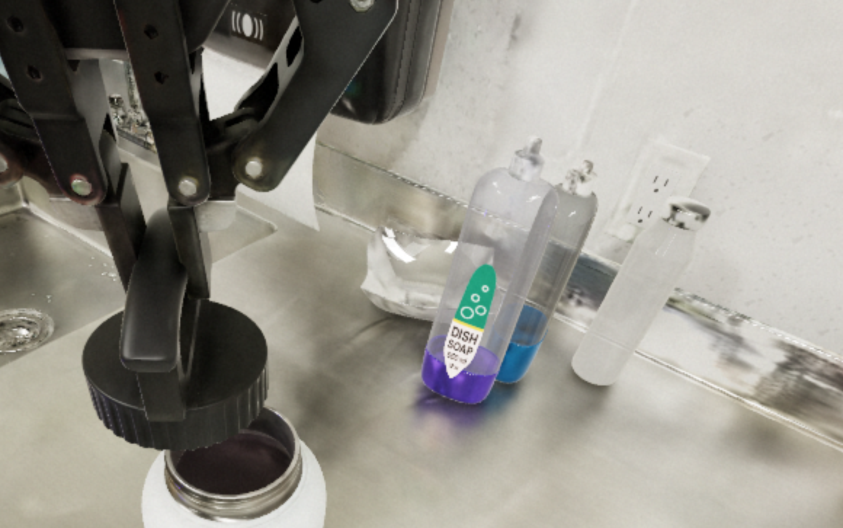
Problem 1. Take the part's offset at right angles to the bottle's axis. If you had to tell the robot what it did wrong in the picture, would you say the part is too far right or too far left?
I'd say it's too far left.
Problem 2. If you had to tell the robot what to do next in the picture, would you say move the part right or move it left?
I'd say move it right.
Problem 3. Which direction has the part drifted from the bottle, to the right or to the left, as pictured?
It has drifted to the left.
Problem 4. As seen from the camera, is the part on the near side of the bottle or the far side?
far
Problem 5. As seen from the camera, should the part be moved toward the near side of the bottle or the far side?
near
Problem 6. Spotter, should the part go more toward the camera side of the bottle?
Yes
